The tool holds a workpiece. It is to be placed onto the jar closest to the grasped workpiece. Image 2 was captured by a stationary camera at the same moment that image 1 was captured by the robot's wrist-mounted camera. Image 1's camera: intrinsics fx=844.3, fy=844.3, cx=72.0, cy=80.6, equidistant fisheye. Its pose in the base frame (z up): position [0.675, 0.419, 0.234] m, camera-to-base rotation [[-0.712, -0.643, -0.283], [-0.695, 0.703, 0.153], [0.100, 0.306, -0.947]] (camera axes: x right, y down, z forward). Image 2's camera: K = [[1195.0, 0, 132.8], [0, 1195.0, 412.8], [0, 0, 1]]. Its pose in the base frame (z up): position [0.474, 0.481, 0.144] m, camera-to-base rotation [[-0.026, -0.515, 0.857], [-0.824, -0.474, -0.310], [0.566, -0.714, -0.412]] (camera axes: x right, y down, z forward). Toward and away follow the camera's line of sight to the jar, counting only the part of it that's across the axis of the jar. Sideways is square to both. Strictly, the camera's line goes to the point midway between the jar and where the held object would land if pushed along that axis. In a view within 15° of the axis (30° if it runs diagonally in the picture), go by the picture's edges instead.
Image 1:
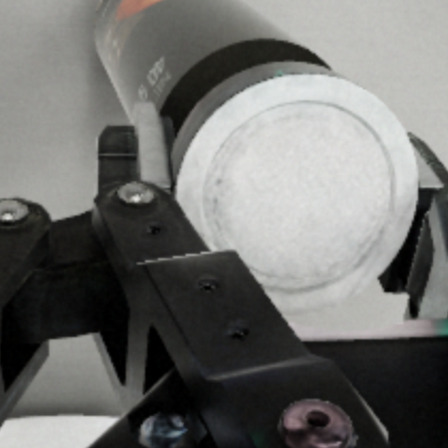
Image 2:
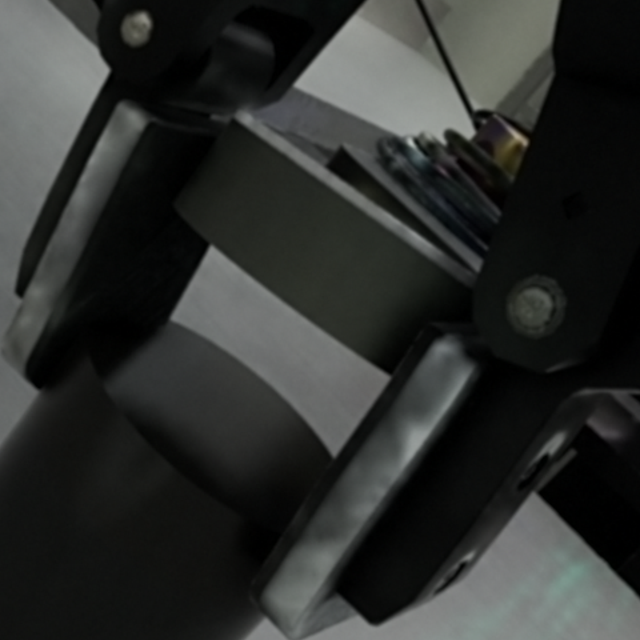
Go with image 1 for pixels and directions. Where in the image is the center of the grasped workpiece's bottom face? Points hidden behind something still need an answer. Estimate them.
(283, 177)

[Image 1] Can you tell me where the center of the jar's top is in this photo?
(255, 140)

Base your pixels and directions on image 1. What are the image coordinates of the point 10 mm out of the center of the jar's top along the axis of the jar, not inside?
(271, 161)

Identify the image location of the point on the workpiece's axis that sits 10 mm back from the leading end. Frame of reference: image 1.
(297, 195)

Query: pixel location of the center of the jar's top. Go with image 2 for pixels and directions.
(224, 417)

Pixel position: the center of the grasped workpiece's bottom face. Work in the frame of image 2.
(315, 303)

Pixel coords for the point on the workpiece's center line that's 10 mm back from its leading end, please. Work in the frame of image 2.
(368, 232)

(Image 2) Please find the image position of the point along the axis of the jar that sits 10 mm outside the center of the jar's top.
(275, 357)

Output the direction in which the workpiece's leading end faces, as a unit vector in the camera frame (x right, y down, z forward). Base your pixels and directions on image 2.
[-0.57, 0.79, 0.25]

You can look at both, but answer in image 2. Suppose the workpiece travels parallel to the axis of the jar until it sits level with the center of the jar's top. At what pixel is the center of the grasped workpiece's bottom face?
(223, 414)

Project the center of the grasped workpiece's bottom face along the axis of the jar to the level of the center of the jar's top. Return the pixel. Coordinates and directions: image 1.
(252, 139)

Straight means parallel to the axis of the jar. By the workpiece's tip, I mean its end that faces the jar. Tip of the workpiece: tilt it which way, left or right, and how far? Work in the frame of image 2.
3° to the left

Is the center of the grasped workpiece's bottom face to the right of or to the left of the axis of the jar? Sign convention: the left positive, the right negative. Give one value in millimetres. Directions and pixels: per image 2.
0

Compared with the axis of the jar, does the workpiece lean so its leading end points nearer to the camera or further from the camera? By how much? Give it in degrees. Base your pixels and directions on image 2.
10° nearer

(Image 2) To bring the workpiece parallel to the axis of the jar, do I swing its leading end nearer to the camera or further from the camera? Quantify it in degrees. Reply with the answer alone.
10° further
